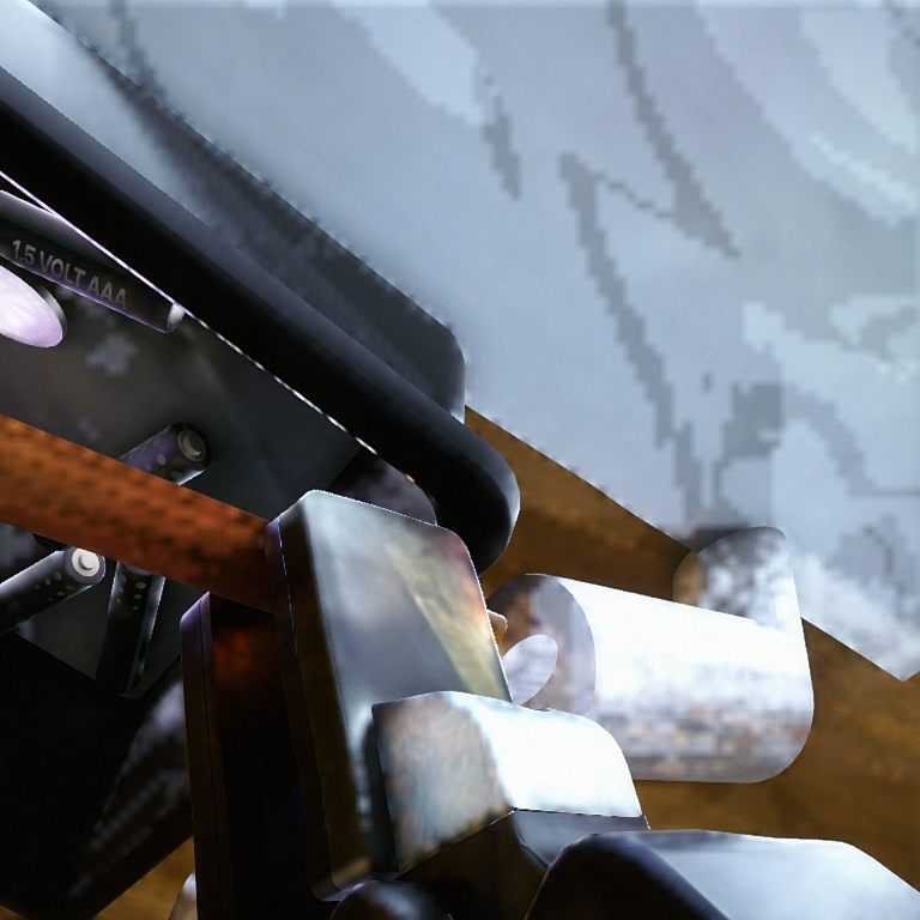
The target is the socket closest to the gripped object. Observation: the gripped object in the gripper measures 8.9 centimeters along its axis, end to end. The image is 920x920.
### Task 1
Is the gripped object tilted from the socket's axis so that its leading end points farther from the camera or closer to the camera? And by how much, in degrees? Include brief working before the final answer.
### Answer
If it were straight, the gripped object would be seen about 49° from end-on
It's seen about 52° from end-on
Its rear end leans 52 - 49 = 3° farther from the camera, so its leading end points closer to the camera
Answer: Closer, 3°
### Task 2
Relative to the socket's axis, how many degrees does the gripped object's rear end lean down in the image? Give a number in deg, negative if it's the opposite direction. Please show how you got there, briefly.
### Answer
Leading end at [479, 645]
50 mm back along its center line: [90, 502]
If it were straight, that would be at [71, 586]
The difference has a component of 87.2 px up in the image
At about 10.86 px/mm, that's 87.2 / 10.86 = 8.0 mm
Its rear end leans asin(8.0 / 50) = 9° that way, so its leading end points down in the image
Answer: -9
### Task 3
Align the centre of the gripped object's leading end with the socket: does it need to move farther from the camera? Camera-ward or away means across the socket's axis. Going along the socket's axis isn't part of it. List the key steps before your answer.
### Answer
Leading end at [479, 645], socket at [522, 671]
Gap along the axis ≈ 10.7 mm
Pushed straight in, it lands at [540, 654]
Its miss has a component of 15.4 px closer to the camera
Scale that way ≈ 5.34 px/mm
Offset = 15.4 / 5.34 = 2.9 mm
Answer: Yes
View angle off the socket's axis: 46°
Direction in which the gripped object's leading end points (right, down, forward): [0.75, 0.38, 0.54]
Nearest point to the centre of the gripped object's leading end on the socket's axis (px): [461, 663]
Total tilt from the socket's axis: 9°
